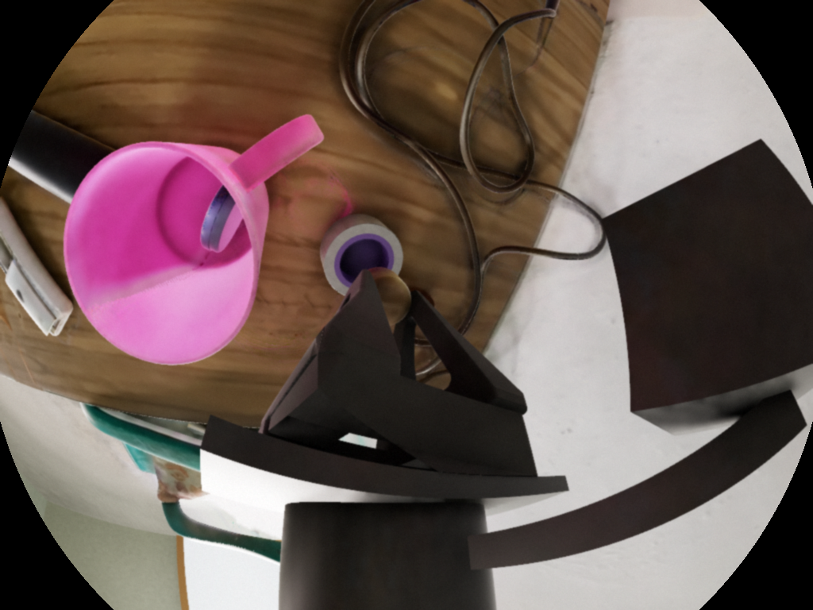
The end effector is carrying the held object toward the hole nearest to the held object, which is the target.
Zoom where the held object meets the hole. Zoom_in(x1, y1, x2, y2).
zoom_in(300, 210, 430, 340)
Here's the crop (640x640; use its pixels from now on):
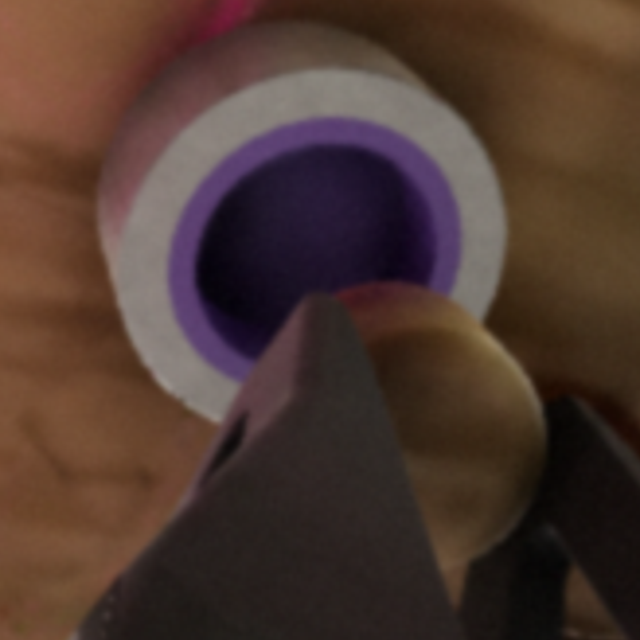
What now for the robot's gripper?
Swing the held object's rear end 3° right and 12° down in the image, pivoting on its leading end. Move the held object 1.9 mm up in the image. Then push it straight in.
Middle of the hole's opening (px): (318, 261)
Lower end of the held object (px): (378, 398)
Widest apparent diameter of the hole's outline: 251 px
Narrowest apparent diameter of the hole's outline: 217 px
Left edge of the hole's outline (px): (194, 282)
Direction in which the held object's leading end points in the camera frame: [-0.30, -0.33, 0.90]
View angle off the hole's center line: 27°
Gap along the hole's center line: 33.4 mm
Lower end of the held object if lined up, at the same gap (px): (393, 379)
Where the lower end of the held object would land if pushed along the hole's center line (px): (305, 277)
